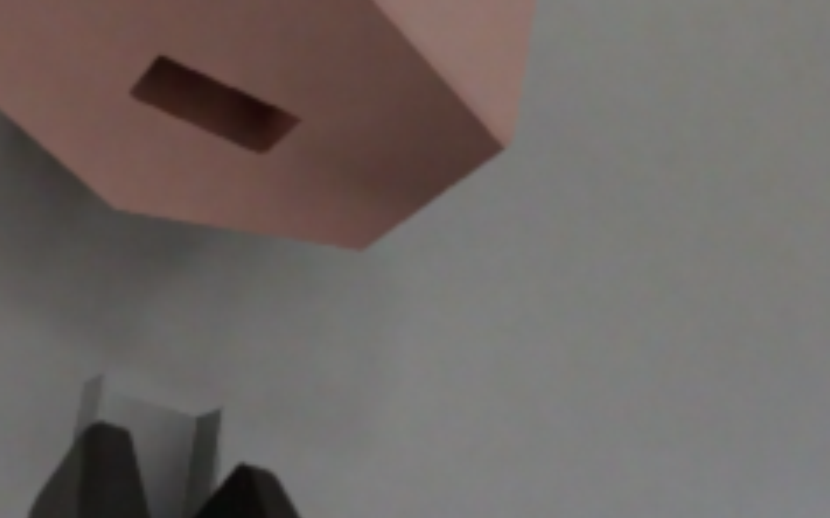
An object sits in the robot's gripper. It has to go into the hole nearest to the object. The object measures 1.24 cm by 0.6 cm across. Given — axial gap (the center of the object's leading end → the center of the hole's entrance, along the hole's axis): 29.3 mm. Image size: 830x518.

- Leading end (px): [153, 396]
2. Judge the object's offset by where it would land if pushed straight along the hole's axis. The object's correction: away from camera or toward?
Toward the camera.
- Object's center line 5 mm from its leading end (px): [144, 449]
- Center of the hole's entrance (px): [212, 106]
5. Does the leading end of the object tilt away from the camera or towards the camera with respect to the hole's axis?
Towards
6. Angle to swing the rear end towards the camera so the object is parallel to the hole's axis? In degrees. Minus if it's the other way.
7
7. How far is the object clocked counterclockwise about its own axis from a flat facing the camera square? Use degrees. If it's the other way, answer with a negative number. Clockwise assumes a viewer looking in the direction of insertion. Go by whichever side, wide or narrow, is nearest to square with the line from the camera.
-21
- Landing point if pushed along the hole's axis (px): [226, 137]
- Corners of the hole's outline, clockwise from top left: [159, 54], [302, 119], [263, 156], [126, 94]
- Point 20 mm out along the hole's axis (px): [162, 280]
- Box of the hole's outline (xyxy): [126, 54, 302, 156]
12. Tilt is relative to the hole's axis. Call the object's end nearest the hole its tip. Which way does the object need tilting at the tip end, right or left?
Right
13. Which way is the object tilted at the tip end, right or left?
Left
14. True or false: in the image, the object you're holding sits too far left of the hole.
False
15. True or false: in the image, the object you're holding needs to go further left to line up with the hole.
True
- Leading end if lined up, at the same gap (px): [136, 369]
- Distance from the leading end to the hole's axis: 5.4 mm
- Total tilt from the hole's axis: 9°
